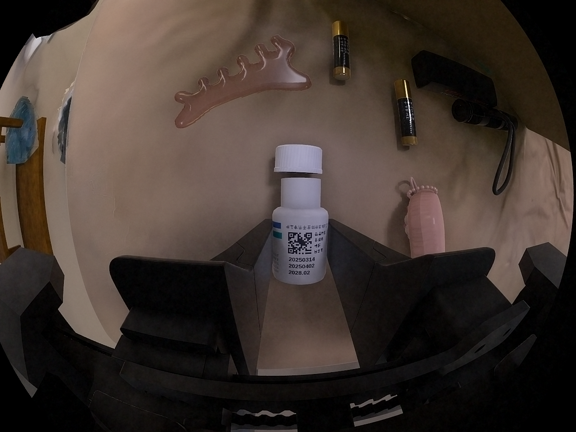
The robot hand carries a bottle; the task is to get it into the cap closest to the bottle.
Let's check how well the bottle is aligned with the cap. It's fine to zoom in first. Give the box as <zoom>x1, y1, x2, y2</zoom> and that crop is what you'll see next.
<zoom>230, 90, 390, 250</zoom>
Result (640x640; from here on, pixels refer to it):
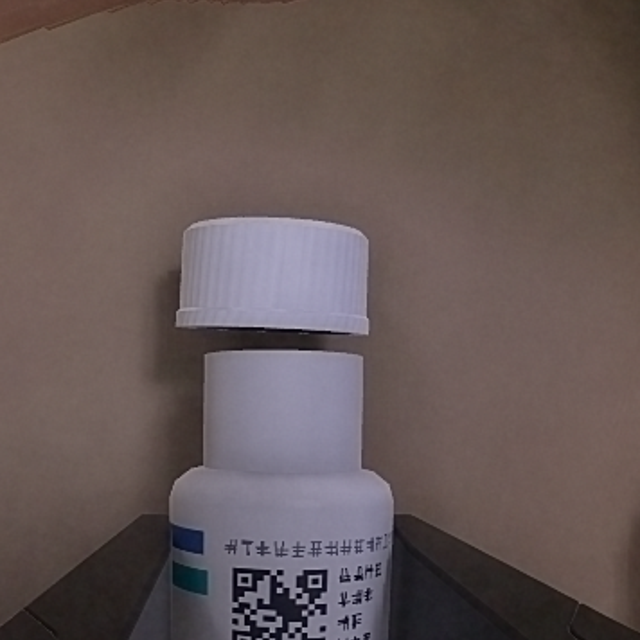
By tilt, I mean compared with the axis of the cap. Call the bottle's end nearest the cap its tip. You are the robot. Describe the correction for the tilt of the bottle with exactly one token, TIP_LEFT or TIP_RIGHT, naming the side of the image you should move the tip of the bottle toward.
TIP_RIGHT
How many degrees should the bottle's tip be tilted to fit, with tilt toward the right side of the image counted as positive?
2°
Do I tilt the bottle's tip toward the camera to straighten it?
Yes.
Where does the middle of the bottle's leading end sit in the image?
[283, 355]
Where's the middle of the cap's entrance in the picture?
[272, 330]
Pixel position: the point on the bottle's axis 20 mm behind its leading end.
[281, 521]
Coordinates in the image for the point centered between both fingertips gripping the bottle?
[260, 554]
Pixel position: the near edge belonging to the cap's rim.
[271, 328]
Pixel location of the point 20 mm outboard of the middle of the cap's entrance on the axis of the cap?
[265, 483]
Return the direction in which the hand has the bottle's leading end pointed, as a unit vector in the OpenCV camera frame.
[0.01, -0.99, -0.10]
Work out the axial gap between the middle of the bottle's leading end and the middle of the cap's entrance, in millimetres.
3
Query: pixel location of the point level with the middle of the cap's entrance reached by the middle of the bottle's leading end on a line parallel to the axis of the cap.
[284, 329]
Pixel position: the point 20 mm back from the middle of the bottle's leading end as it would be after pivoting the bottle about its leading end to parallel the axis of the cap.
[276, 519]
